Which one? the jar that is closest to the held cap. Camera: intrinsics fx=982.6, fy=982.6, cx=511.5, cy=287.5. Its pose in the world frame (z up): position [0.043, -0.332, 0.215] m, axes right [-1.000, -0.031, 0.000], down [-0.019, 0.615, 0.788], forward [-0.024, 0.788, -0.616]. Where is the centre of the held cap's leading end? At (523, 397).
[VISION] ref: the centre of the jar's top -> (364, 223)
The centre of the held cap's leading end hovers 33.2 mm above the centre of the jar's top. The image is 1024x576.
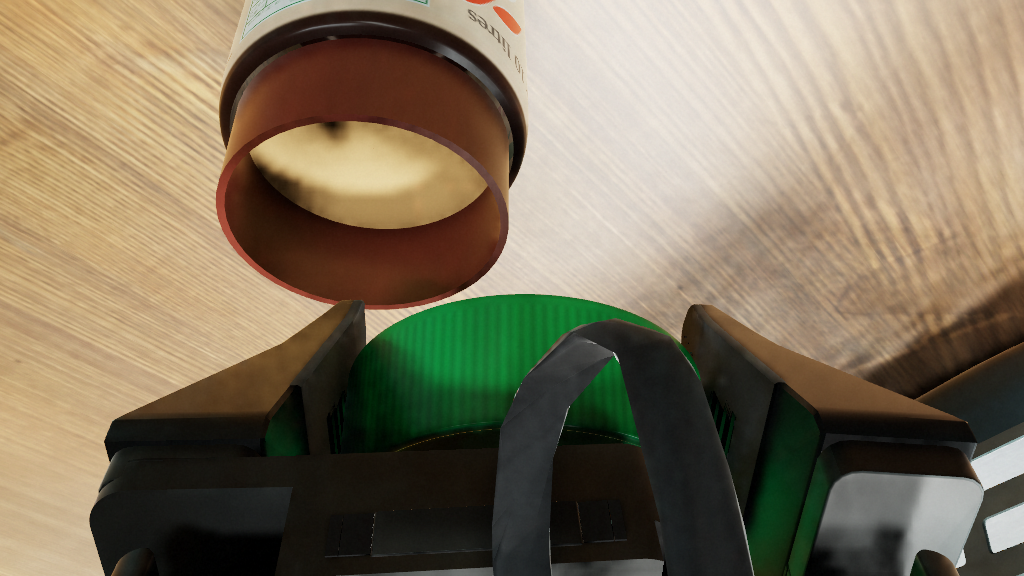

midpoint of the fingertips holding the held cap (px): (523, 339)
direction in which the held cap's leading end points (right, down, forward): [0.00, -0.80, 0.60]
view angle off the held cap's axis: 59°
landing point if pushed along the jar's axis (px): (522, 264)

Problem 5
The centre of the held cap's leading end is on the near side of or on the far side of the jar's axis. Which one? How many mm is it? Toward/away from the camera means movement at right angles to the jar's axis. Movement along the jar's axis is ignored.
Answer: far side, 10.4 mm

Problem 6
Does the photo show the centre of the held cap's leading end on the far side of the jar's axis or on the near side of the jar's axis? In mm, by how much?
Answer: far side, 10.4 mm

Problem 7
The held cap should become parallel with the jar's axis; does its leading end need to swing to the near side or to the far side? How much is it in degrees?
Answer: far side, 1°

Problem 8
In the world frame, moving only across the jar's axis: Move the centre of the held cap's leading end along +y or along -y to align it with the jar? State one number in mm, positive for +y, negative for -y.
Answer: -12.3

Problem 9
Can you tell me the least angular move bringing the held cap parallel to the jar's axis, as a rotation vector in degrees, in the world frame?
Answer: [1, 0, 0]

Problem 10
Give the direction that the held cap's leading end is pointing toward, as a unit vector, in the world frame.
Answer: [0.00, -0.02, -1.00]

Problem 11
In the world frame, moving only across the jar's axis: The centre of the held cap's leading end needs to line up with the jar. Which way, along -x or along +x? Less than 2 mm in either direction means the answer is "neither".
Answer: +x
